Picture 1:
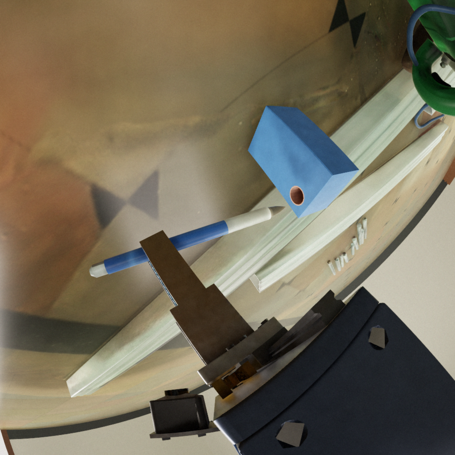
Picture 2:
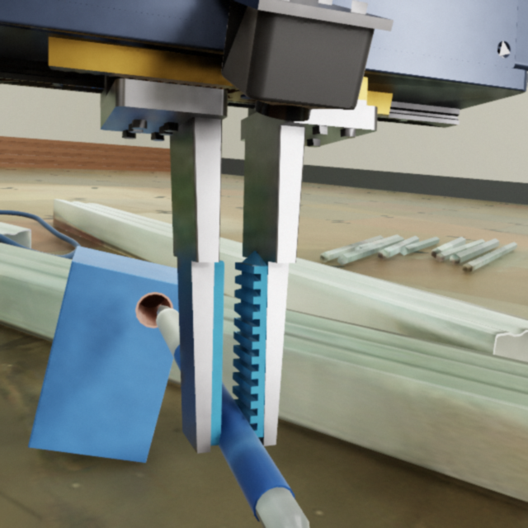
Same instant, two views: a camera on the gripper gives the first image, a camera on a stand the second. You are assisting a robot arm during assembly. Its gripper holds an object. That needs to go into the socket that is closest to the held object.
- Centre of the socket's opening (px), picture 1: (296,195)
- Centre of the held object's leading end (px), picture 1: (285,207)
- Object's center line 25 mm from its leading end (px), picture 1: (258,216)
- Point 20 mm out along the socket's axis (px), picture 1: (279,200)
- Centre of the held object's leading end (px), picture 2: (160,306)
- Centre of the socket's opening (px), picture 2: (154,310)
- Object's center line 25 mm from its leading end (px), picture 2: (172,326)
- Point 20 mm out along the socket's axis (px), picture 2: (157,322)
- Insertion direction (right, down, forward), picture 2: [-0.24, -0.19, 0.95]
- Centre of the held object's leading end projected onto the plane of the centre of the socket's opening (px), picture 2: (157,295)
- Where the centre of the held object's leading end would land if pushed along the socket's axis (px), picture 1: (301,201)

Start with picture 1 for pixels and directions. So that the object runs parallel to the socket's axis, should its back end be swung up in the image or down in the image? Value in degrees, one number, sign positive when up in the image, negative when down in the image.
1

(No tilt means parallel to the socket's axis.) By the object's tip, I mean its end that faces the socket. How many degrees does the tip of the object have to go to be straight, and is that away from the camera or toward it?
8°, away from the camera

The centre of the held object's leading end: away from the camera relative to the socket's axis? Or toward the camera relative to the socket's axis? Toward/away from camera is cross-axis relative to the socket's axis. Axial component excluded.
Toward

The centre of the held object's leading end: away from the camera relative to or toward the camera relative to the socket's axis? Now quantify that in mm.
Toward, 3.7 mm

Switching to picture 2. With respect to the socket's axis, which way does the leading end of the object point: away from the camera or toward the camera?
Toward

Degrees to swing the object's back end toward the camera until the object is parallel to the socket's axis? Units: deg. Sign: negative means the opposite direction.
5
